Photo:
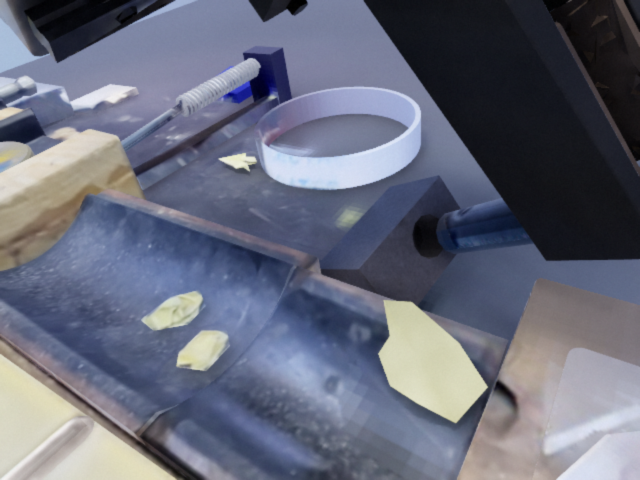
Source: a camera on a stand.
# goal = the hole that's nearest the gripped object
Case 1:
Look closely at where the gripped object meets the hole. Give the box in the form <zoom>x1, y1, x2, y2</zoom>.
<zoom>380, 170, 560, 350</zoom>
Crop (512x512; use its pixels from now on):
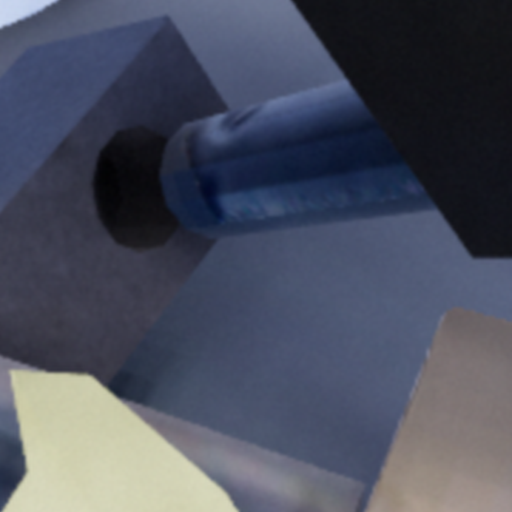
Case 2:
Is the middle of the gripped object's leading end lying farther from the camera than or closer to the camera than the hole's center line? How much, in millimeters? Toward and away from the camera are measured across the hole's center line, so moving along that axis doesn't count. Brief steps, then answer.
Leading end at (211, 178), hole at (140, 188)
Gap along the axis ≈ 4.3 mm
Pushed straight in, it lands at (183, 180)
Its miss has a component of 43.4 px farther from the camera
Scale that way ≈ 6.18 px/mm
Offset = 43.4 / 6.18 = 7.0 mm
=> 7.0 mm farther
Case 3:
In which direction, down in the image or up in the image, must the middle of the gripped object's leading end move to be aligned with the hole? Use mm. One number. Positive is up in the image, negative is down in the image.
-0.6
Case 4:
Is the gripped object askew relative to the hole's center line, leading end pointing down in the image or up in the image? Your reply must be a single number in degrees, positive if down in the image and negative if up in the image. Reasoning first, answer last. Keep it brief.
Leading end at (211, 178)
20 mm back along its center line: (331, 153)
If it were straight, that would be at (358, 166)
The difference has a component of 14.1 px up in the image
At about 9.74 px/mm, that's 14.1 / 9.74 = 1.4 mm
Its rear end leans asin(1.4 / 20) = 4° that way, so its leading end points down in the image
=> 4
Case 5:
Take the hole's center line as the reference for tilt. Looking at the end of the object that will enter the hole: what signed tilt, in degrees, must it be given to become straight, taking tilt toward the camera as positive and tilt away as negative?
10°
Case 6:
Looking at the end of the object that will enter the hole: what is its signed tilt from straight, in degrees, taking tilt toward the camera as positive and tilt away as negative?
-10°
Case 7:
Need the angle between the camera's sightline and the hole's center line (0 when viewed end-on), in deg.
44
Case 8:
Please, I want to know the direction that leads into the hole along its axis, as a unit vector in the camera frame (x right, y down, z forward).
[-0.51, 0.05, 0.86]
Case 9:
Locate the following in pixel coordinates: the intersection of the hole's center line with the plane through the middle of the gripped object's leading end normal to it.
(167, 186)
